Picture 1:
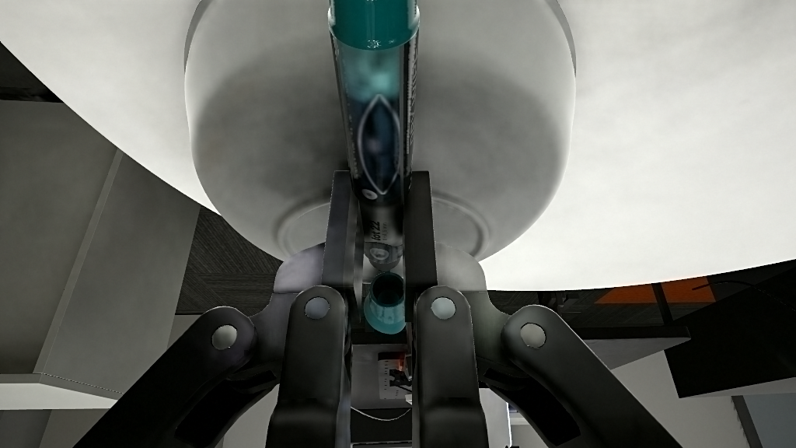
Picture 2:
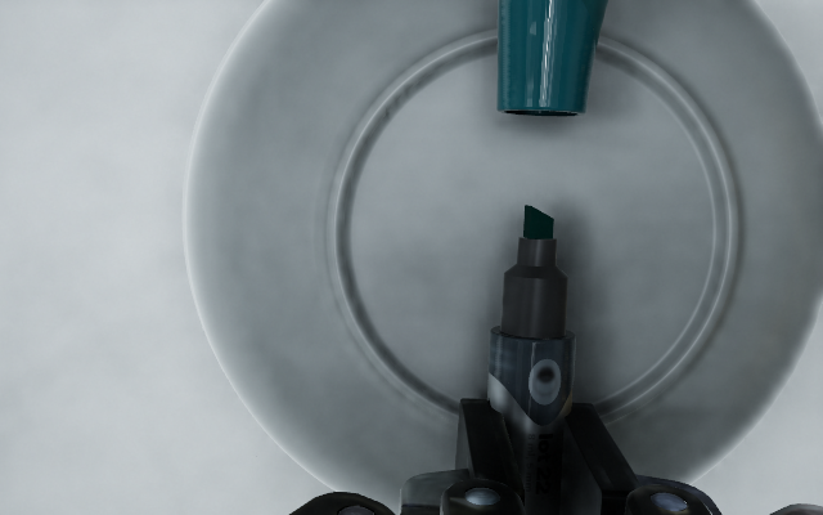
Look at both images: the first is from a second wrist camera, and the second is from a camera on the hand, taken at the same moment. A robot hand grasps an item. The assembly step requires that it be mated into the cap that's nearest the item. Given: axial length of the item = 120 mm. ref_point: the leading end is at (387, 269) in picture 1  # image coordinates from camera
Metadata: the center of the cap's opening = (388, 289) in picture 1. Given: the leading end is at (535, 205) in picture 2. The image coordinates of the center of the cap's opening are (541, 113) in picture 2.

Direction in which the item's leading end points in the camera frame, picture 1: [-0.01, 0.48, 0.88]
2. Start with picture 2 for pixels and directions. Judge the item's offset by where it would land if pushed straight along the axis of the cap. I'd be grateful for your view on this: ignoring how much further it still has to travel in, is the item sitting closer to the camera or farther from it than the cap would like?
farther
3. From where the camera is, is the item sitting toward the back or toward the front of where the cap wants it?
back
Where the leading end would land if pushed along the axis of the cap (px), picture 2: (541, 113)
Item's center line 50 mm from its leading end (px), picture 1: (384, 203)
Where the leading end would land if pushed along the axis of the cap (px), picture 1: (387, 284)
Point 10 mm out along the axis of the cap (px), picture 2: (537, 167)
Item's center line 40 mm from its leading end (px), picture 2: (524, 412)
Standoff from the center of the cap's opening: 17.1 mm
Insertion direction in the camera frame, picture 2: [0.05, -0.99, -0.11]
